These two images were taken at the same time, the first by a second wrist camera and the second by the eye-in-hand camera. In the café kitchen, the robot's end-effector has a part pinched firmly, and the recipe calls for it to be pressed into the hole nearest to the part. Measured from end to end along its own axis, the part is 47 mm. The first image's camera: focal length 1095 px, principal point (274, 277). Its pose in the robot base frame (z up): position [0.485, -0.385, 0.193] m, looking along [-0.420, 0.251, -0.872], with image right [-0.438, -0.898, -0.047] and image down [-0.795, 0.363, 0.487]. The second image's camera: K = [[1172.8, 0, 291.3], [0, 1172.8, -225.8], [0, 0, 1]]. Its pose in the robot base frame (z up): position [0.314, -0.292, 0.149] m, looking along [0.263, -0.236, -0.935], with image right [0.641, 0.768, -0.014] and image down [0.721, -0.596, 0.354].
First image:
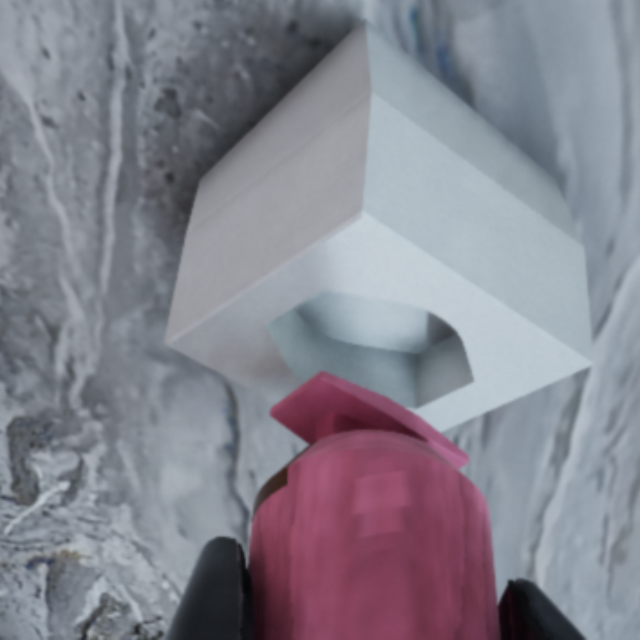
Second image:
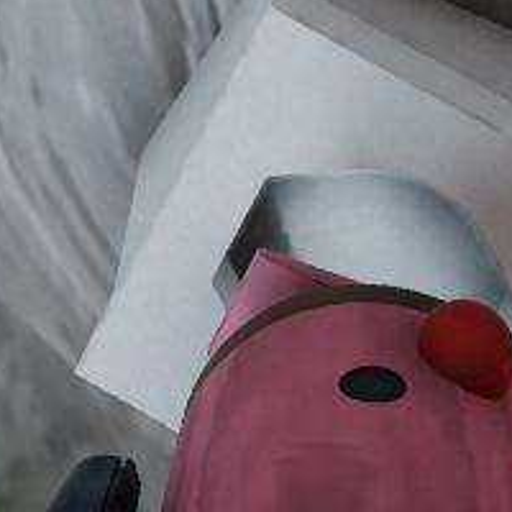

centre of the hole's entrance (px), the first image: (372, 353)
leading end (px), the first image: (370, 426)
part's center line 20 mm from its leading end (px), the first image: (370, 543)
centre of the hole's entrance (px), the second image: (368, 301)
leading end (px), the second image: (366, 357)
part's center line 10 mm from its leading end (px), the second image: (367, 420)
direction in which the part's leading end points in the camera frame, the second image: [0.06, -0.09, 0.99]
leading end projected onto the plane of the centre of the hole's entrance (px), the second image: (364, 304)
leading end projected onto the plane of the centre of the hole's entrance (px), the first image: (375, 353)
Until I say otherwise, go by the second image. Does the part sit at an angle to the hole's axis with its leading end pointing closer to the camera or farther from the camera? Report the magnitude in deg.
7.8° closer
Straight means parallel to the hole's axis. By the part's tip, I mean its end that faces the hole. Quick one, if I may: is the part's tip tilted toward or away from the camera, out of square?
Toward
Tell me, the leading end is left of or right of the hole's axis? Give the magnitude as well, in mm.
0.5 mm left
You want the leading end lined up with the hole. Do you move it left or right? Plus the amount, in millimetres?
0.5 mm right
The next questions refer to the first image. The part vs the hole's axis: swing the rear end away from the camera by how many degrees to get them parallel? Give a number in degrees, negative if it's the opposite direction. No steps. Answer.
7.4
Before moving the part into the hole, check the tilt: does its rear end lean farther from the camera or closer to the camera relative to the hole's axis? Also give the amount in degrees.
7.4° closer
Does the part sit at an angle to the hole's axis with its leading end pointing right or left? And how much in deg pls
2.6° left
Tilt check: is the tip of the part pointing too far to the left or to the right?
left
